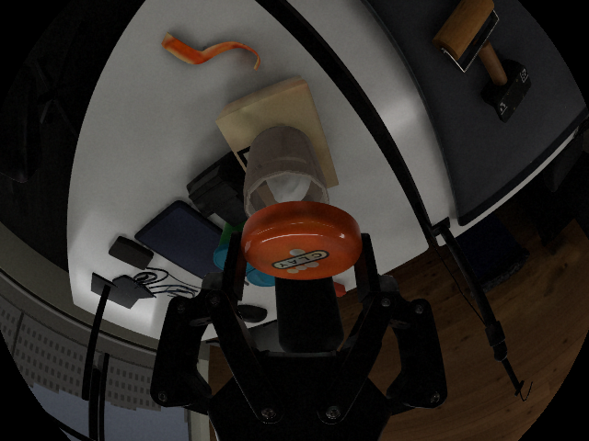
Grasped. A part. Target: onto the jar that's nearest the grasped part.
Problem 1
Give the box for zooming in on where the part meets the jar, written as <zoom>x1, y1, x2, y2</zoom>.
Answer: <zoom>180, 70, 410, 300</zoom>
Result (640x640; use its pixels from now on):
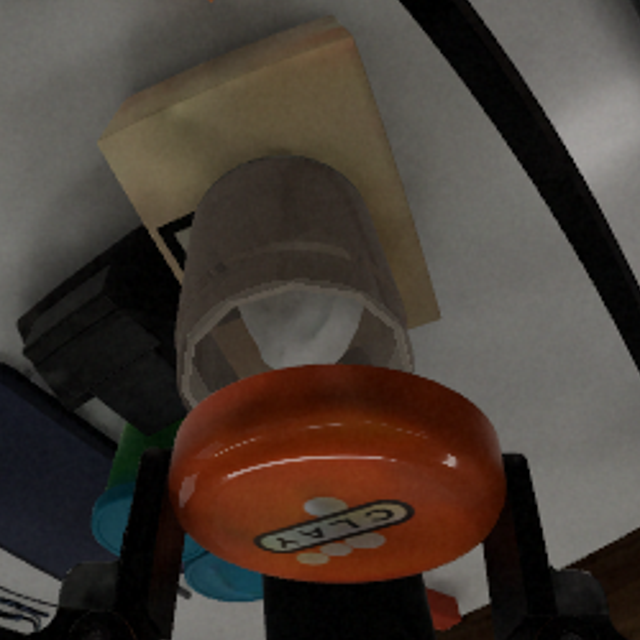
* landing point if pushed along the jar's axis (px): [319, 353]
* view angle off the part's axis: 58.7 degrees
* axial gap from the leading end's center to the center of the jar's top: 41 mm
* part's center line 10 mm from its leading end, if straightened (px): [342, 504]

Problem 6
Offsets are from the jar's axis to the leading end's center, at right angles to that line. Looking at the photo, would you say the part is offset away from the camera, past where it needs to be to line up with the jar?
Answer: No

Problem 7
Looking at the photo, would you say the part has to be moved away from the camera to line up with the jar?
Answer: Yes

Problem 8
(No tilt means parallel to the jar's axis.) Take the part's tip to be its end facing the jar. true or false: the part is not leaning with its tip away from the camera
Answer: true

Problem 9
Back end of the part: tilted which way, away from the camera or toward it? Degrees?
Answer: Away from the camera, 7.6°
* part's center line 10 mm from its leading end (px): [336, 508]
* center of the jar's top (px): [297, 381]
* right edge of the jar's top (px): [411, 366]

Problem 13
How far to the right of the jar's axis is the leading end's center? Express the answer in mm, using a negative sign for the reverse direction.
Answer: 7

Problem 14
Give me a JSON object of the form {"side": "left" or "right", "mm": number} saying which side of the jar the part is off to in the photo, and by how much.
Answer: {"side": "right", "mm": 7}
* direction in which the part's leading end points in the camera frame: [0.03, -0.81, 0.59]
